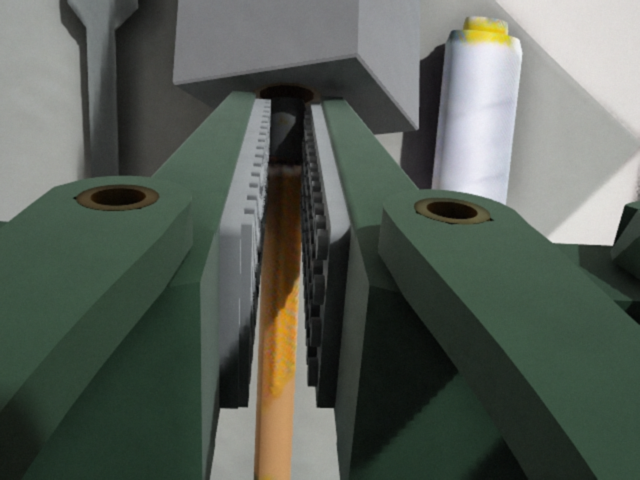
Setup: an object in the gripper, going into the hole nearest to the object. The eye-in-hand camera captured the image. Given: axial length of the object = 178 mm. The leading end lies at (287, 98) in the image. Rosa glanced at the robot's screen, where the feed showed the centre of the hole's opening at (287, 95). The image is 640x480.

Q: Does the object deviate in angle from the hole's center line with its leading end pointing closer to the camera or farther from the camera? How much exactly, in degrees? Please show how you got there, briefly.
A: If it were straight, the object would be seen about 69° from end-on
It's seen about 86° from end-on
Its rear end leans 86 - 69 = 17° farther from the camera, so its leading end points closer to the camera
Final answer: Closer, 17 deg

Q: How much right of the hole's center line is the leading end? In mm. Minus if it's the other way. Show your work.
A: Leading end at (287, 98), hole at (287, 95)
Gap along the axis ≈ 1.3 mm
Pushed straight in, it lands at (288, 92)
Its miss has a component of 0.8 px right
Scale that way ≈ 4.99 px/mm
Offset = 0.8 / 4.99 = 0.2 mm
Final answer: 0.2
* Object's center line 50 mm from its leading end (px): (277, 340)
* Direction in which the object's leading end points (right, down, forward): [0.05, -0.99, -0.15]
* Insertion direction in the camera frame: [0.03, -0.99, 0.15]
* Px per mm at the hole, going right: 5.0
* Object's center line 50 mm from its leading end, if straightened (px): (277, 353)
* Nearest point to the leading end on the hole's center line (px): (286, 101)
